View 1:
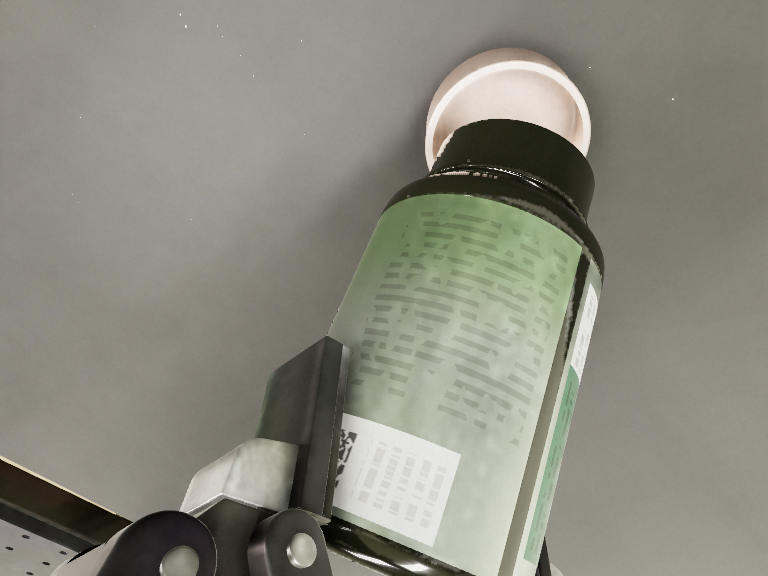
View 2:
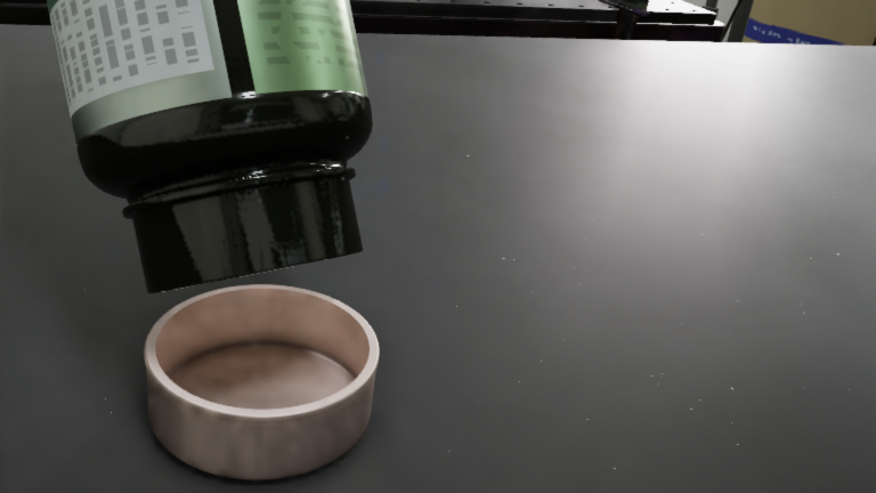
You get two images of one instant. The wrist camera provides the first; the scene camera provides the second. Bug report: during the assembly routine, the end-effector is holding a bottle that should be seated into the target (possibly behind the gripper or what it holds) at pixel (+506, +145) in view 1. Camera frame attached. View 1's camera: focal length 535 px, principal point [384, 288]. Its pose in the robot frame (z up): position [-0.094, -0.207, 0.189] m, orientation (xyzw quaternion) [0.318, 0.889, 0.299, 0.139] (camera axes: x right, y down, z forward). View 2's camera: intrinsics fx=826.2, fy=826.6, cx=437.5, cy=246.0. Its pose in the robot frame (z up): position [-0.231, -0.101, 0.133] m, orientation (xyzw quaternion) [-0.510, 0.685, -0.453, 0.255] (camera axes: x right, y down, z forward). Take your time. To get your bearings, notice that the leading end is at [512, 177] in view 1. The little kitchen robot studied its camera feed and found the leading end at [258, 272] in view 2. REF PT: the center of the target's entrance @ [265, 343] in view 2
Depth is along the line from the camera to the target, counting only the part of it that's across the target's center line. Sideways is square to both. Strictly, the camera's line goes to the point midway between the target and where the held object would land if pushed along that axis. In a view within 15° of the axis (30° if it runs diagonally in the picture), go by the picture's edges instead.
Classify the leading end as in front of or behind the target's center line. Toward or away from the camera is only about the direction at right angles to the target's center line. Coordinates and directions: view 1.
behind
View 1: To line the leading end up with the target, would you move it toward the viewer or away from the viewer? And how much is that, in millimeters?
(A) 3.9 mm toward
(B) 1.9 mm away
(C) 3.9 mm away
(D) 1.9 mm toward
D
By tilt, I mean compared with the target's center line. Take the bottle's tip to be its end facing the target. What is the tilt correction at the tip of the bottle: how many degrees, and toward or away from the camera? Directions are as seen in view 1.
18° away from the camera
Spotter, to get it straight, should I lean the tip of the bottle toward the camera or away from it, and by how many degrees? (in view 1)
Away from the camera, 18°
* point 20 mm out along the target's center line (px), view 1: [514, 172]
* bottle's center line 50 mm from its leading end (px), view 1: [463, 319]
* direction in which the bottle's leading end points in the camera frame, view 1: [0.36, -0.85, 0.39]
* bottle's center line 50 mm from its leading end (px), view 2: [214, 52]
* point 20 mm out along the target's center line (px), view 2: [266, 269]
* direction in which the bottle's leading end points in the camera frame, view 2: [0.19, 0.98, 0.02]
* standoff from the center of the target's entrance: 18.7 mm
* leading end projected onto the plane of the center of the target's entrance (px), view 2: [257, 341]
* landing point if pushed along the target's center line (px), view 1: [505, 151]
